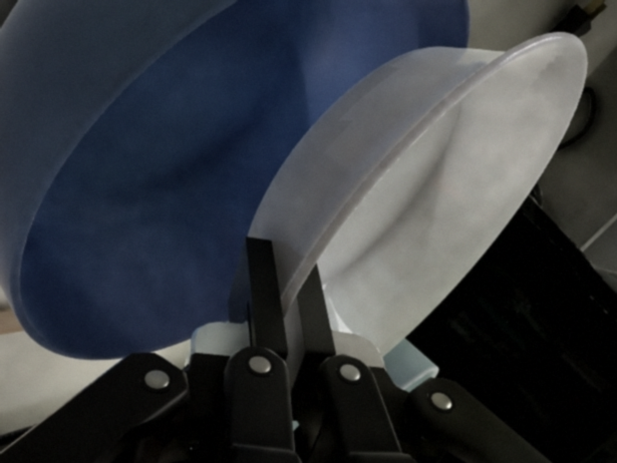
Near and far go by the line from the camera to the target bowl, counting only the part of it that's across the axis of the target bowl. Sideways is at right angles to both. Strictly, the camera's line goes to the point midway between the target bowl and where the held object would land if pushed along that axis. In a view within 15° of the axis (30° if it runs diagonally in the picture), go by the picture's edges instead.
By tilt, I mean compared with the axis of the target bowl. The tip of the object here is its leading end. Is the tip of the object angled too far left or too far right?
Too far left
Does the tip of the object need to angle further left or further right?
Further right
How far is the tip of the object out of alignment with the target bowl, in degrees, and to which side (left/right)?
6 degrees, left
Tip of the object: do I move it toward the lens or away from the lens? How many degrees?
Toward the lens, 2°
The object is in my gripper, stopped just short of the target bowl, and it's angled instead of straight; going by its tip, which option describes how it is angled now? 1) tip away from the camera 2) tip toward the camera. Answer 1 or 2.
1
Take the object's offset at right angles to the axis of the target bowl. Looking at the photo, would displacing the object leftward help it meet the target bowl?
Yes
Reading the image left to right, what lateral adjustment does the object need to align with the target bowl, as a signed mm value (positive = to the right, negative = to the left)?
-21 mm
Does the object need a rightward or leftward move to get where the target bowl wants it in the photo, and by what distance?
Leftward, 21 mm
